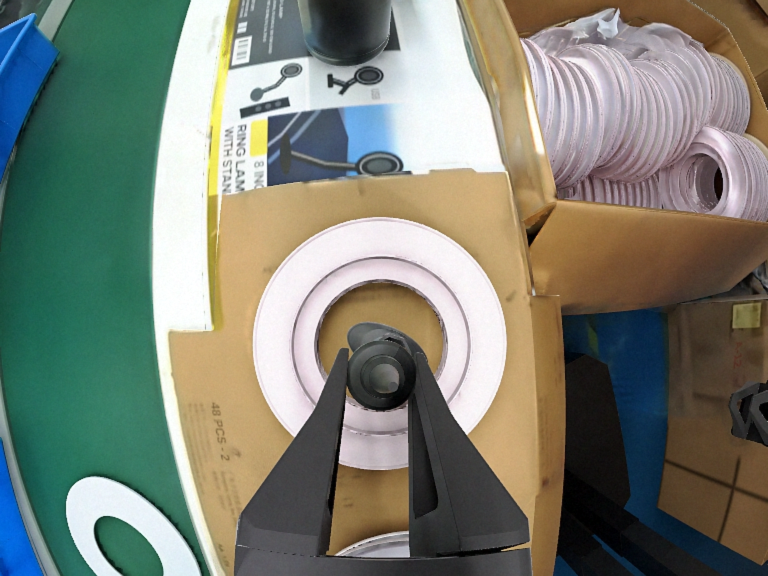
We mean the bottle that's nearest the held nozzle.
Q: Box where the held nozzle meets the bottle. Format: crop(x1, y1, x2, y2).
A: crop(300, 280, 430, 410)
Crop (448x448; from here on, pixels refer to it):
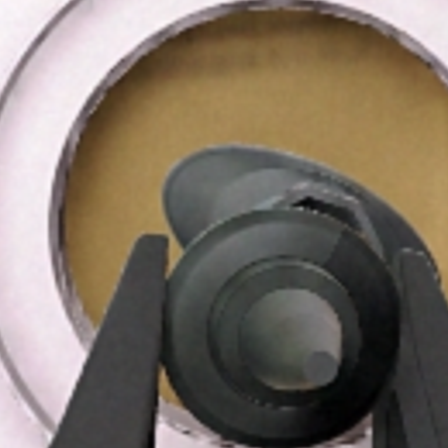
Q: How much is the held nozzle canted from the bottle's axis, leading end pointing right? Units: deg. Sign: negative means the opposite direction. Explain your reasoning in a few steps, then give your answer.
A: Leading end at (272, 320)
50 mm back along its center line: (317, 366)
If it were straight, that would be at (298, 417)
The difference has a component of 19.7 px right
At about 13.18 px/mm, that's 19.7 / 13.18 = 1.5 mm
Its rear end leans asin(1.5 / 50) = 2° that way, so its leading end points left
So: -2
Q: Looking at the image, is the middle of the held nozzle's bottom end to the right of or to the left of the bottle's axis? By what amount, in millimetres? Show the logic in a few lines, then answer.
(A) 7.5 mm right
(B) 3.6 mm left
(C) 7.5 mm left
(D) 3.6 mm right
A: Leading end at (272, 320), bottle at (312, 257)
Gap along the axis ≈ 37.5 mm
Pushed straight on, it lands at (261, 283)
Its miss has a component of 51.0 px left
Scale that way ≈ 6.83 px/mm
Offset = 51.0 / 6.83 = 7.5 mm
So: C
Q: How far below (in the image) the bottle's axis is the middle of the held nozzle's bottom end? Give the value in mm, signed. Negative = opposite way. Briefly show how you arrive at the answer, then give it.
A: Leading end at (272, 320), bottle at (312, 257)
Gap along the axis ≈ 37.5 mm
Pushed straight on, it lands at (261, 283)
Its miss has a component of 25.4 px toward the bottom of the picture
Scale that way ≈ 6.76 px/mm
Offset = 25.4 / 6.76 = 3.8 mm
So: 3.8
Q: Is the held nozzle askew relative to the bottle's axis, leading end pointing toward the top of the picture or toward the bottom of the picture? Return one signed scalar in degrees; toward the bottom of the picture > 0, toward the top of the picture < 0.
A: 5
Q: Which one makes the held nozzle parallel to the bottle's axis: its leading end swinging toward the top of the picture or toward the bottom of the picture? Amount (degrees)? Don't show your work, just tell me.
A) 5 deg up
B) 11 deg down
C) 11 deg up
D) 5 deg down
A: A
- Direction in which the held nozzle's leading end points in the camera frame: [-0.08, 0.17, 0.98]
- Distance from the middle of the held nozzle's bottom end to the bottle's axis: 8.4 mm
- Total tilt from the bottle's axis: 5 deg
